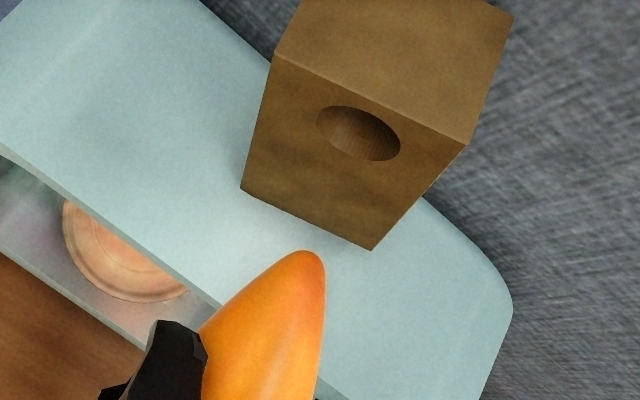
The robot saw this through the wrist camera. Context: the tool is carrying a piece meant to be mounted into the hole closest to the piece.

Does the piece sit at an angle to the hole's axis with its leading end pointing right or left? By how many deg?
4° right
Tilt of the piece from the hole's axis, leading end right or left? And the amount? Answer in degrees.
4° right
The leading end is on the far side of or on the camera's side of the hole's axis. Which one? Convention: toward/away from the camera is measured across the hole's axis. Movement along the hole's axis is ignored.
Far side
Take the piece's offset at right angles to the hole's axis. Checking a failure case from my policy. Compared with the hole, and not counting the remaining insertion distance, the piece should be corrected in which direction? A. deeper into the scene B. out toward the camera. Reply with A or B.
B
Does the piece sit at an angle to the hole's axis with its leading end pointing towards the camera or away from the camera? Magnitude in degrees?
0°
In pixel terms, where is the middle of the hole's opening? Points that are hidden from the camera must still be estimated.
(357, 134)
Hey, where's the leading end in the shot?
(312, 253)
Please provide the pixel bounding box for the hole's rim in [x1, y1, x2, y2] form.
[316, 105, 400, 161]
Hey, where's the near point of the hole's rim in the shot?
(367, 112)
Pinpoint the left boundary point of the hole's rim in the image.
(316, 116)
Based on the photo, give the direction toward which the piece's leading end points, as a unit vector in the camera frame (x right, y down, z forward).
[0.44, -0.80, 0.41]
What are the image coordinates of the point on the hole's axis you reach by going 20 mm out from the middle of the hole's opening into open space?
(326, 204)
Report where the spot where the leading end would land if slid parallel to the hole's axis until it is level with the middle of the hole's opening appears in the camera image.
(360, 143)
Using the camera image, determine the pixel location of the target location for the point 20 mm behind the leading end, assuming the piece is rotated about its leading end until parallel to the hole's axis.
(277, 334)
